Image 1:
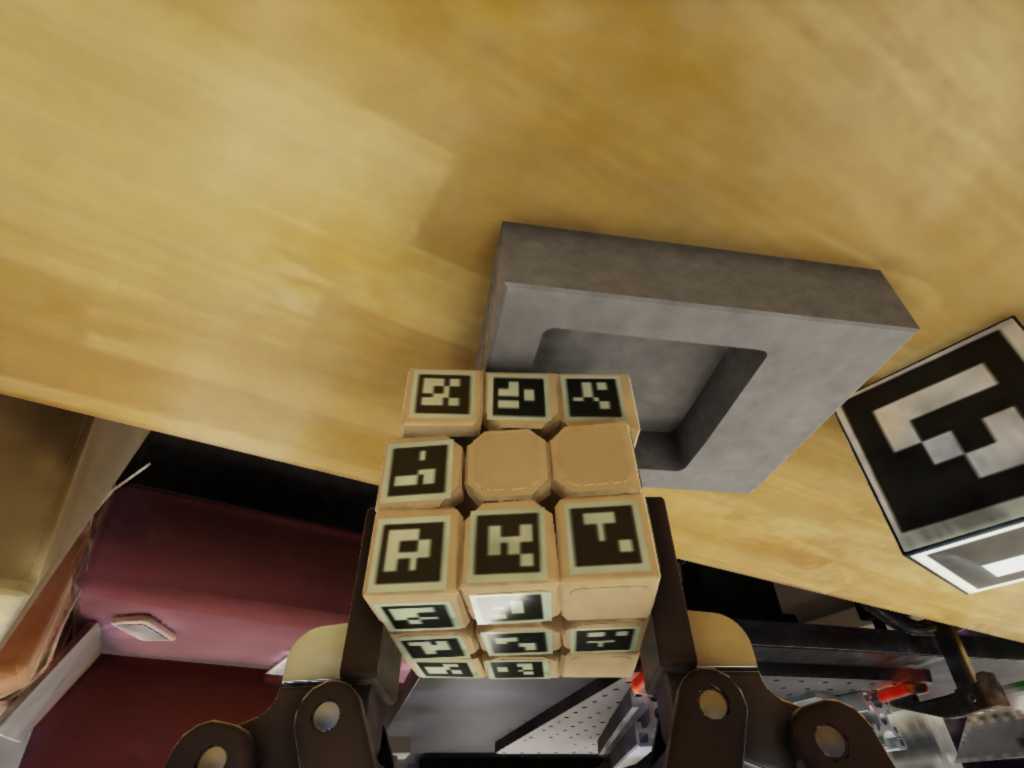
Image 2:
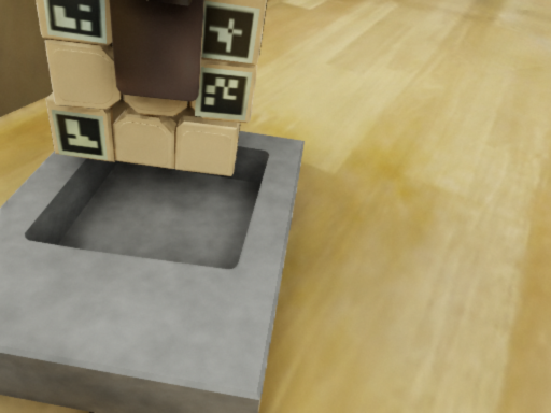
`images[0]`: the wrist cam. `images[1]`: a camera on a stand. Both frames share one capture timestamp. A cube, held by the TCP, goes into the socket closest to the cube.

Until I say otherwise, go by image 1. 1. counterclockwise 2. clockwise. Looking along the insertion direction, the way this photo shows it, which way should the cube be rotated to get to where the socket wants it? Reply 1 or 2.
2

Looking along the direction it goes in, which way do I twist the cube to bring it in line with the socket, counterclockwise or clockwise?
Twist it 7° clockwise.

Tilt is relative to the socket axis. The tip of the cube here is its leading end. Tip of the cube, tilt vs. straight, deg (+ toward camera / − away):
-4°

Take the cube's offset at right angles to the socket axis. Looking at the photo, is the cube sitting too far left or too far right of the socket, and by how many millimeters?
Too far left, 31.4 mm

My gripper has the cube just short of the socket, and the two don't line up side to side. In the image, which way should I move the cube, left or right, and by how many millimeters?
Right, 31.4 mm
